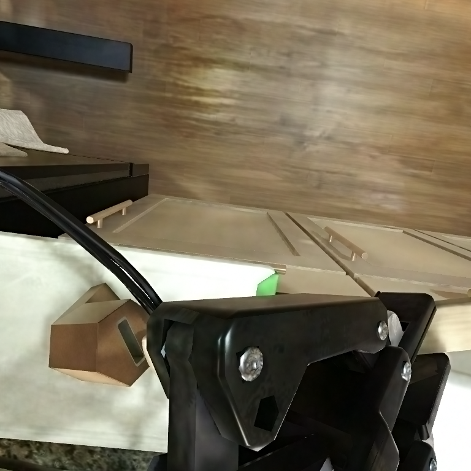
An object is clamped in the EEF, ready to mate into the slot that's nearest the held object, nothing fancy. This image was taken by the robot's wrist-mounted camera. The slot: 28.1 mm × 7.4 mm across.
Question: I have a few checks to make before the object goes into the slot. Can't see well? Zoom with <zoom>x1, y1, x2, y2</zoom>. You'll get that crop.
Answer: <zoom>70, 300, 190, 420</zoom>
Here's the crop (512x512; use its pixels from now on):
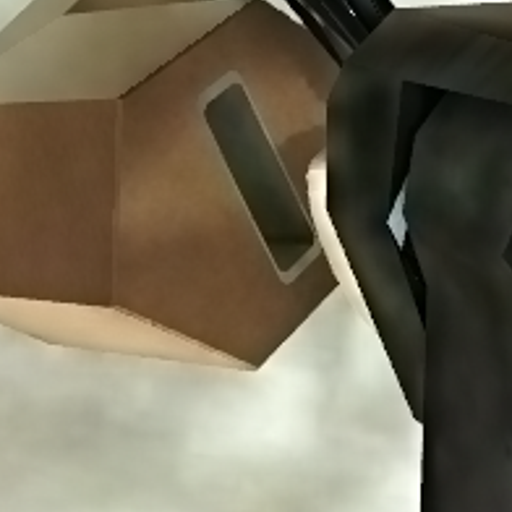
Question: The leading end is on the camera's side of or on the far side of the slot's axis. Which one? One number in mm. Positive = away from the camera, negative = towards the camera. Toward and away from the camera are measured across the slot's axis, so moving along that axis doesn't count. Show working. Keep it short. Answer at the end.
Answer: Leading end at (333,240), slot at (260,177)
Gap along the axis ≈ 12.2 mm
Pushed straight in, it lands at (275,237)
Its miss has a component of 23.4 px away from the camera
Scale that way ≈ 5.68 px/mm
Offset = 23.4 / 5.68 = 4.1 mm
Answer: 4.1
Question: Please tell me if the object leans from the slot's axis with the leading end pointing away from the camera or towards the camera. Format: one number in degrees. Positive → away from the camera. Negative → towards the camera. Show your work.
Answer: If it were straight, the object would be seen about 41° from end-on
It's seen about 49° from end-on
Its rear end leans 49 - 41 = 8° away from the camera, so its leading end points towards the camera
Answer: -8
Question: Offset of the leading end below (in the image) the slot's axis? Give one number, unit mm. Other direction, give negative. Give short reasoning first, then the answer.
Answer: Leading end at (333,240), slot at (260,177)
Gap along the axis ≈ 12.2 mm
Pushed straight in, it lands at (275,237)
Its miss has a component of 59.8 px down in the image
Scale that way ≈ 7.48 px/mm
Offset = 59.8 / 7.48 = 8.0 mm
Answer: 8.0
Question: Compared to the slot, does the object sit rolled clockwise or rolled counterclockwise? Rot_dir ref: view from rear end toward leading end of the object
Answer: clockwise
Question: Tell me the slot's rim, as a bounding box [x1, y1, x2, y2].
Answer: [204, 83, 314, 270]
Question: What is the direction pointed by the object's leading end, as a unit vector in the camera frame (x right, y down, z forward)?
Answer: [-0.90, 0.23, 0.38]
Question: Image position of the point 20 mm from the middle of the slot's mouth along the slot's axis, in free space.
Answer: (356,179)
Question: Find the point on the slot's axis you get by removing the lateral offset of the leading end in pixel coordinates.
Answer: (317,178)
